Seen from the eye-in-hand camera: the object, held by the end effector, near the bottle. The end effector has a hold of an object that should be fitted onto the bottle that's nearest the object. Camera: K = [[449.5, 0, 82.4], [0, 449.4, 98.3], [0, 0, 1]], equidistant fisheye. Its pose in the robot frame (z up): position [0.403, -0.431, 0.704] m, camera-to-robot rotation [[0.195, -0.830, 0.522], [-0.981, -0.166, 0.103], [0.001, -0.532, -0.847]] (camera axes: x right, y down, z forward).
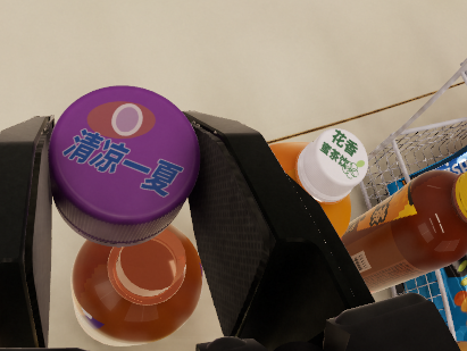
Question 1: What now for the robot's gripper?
Shift the object 17.7 mm right and 3.0 mm down in the image. Then guide it straight on.
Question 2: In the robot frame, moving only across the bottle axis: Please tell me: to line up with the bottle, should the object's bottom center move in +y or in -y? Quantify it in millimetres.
-y, 18.0 mm
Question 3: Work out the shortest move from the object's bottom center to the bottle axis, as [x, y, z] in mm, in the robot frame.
[0.5, -18.0, 0.0]
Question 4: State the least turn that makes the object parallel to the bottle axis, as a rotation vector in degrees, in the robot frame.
[-1, 0, 0]
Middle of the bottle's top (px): (153, 257)
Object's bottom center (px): (117, 182)
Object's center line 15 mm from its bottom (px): (124, 154)
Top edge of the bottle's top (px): (151, 226)
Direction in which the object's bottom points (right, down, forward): [-0.01, 0.53, 0.85]
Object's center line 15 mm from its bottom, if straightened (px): (123, 153)
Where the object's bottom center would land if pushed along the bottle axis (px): (104, 251)
